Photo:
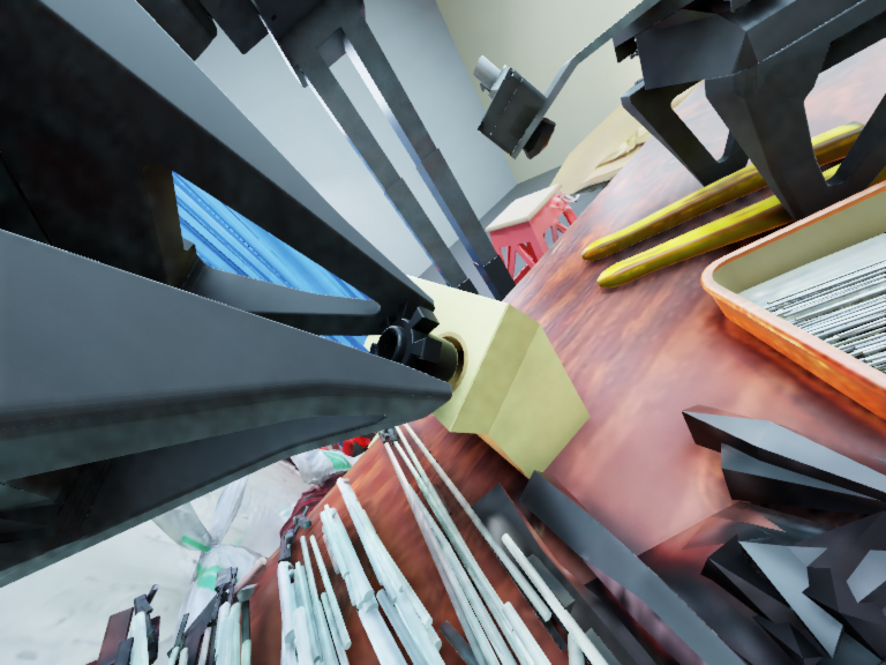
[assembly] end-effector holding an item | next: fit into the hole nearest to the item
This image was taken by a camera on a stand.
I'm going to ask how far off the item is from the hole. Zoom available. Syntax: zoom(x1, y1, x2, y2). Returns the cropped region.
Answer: zoom(310, 280, 490, 460)
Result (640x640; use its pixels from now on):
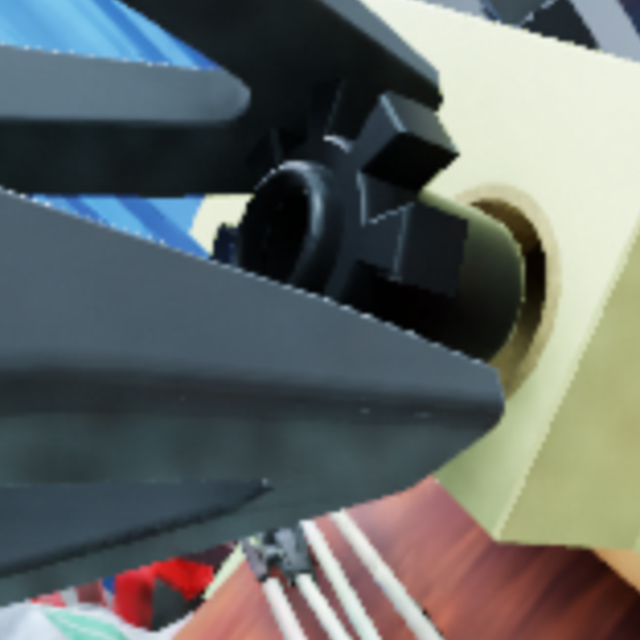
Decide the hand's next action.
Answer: Shift the item 3.1 mm away from the camera. Then push it straight in.
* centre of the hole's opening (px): (470, 297)
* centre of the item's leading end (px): (471, 297)
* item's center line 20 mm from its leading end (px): (268, 238)
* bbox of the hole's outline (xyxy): [403, 199, 546, 401]
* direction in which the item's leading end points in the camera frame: [0.72, 0.28, 0.63]
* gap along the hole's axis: 2.6 mm
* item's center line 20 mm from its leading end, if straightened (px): (271, 237)
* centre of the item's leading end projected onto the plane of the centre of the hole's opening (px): (493, 303)
